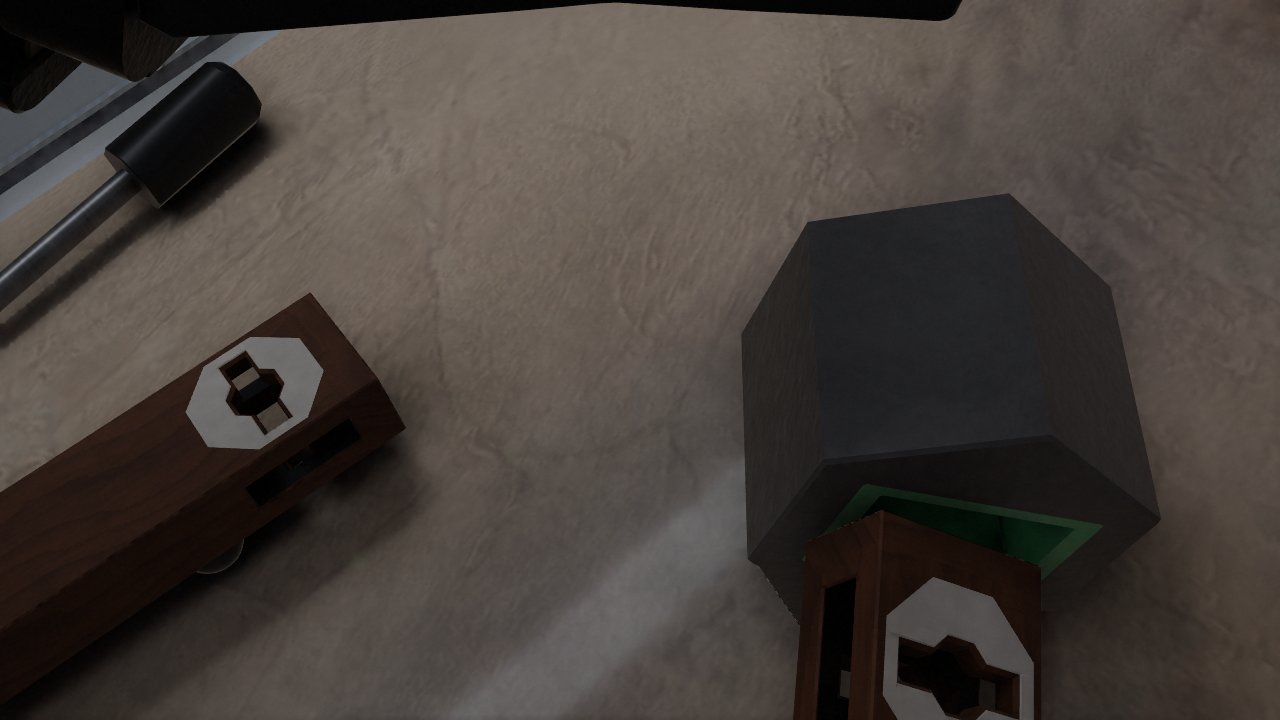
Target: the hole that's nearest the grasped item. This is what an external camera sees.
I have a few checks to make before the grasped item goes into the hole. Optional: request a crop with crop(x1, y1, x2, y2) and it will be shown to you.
crop(670, 160, 1230, 720)
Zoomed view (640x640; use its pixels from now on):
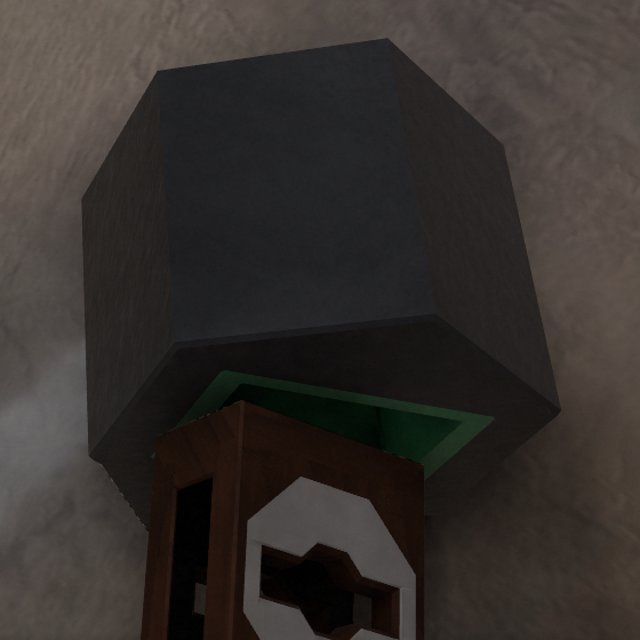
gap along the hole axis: 4.0 mm
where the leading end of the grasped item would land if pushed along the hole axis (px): [286, 418]
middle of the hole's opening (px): [318, 438]
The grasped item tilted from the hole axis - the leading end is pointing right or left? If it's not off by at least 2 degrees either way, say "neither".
right
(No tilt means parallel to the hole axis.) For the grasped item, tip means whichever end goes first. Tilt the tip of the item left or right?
Left
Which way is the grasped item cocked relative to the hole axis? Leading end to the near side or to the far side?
near side
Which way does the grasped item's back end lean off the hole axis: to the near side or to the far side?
far side
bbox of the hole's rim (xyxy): [179, 382, 463, 488]
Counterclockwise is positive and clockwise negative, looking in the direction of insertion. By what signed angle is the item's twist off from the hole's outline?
-14°
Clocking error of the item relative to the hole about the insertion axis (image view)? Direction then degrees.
CW 14 deg
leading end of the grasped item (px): [289, 449]
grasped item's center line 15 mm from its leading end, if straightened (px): [302, 572]
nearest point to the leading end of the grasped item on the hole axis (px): [322, 469]
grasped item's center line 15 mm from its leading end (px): [284, 578]
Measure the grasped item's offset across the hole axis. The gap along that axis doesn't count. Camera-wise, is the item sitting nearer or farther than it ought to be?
nearer
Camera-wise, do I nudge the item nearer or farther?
farther
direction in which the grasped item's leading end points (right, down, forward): [0.13, -0.88, 0.46]
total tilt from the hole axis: 10 degrees
